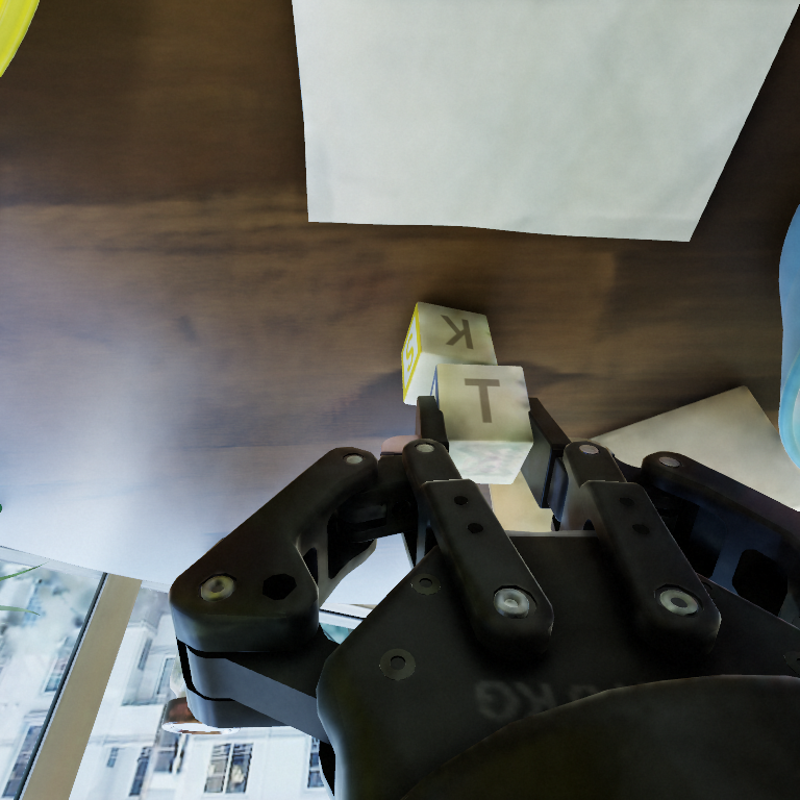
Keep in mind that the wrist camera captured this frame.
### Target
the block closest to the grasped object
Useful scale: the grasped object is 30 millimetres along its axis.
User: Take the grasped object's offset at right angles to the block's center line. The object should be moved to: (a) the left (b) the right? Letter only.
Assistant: a
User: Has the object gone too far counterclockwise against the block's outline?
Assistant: Yes
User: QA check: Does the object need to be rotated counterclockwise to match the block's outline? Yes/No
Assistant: No
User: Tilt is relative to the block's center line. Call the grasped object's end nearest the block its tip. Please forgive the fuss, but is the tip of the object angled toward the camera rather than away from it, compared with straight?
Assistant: Yes
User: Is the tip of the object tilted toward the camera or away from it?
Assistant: toward
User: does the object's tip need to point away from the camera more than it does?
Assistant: yes
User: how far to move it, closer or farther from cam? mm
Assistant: farther, 2 mm
